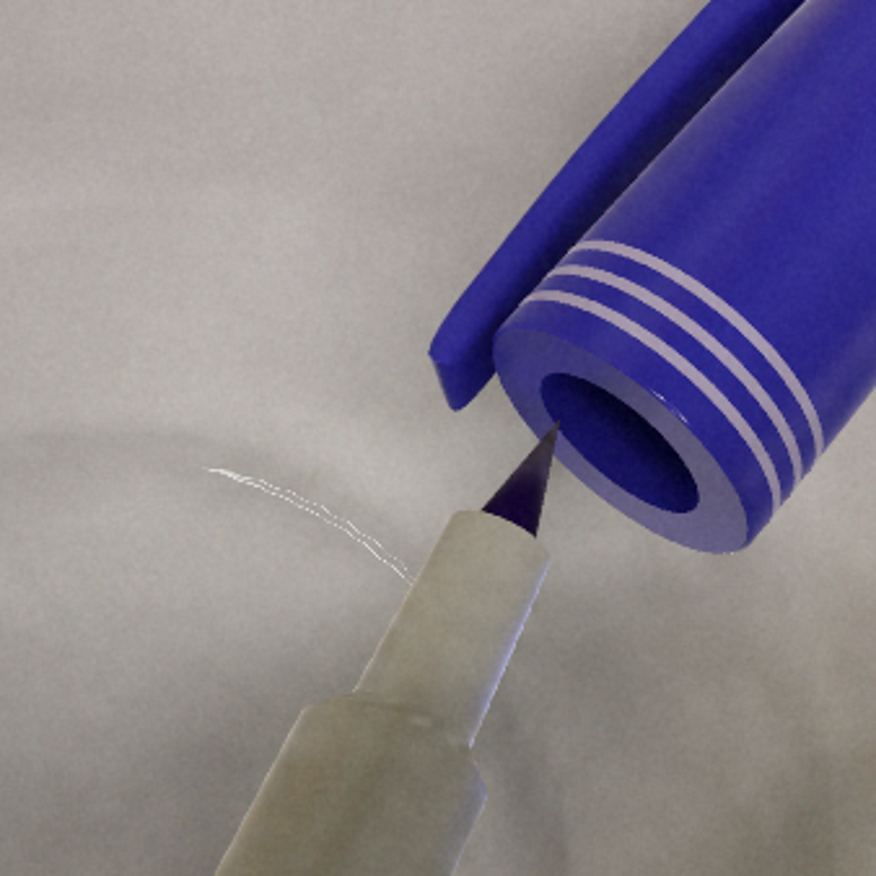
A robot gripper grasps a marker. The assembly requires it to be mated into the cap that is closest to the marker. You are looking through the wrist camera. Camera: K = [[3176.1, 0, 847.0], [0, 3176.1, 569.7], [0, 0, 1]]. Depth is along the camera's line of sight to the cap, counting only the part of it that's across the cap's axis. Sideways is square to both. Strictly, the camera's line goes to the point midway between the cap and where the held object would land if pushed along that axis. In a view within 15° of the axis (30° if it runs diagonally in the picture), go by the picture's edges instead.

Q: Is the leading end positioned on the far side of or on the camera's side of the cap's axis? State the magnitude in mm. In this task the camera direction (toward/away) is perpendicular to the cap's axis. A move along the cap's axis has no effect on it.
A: Camera's side, 8.9 mm
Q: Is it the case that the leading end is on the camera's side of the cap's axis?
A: Yes
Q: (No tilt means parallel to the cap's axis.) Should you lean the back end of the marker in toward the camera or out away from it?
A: away
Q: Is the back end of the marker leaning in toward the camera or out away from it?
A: toward
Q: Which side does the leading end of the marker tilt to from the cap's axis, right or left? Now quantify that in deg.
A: Left, 13 degrees
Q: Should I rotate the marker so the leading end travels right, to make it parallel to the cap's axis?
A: Yes
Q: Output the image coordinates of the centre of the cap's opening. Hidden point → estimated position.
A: [619, 443]
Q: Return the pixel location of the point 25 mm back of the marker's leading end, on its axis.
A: [358, 829]
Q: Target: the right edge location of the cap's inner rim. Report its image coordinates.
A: [695, 508]
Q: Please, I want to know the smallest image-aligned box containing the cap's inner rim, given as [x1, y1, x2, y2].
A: [540, 372, 698, 513]
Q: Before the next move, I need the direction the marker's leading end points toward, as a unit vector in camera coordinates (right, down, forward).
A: [0.35, -0.82, 0.46]
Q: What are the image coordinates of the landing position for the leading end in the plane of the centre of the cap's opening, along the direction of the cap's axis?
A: [611, 358]
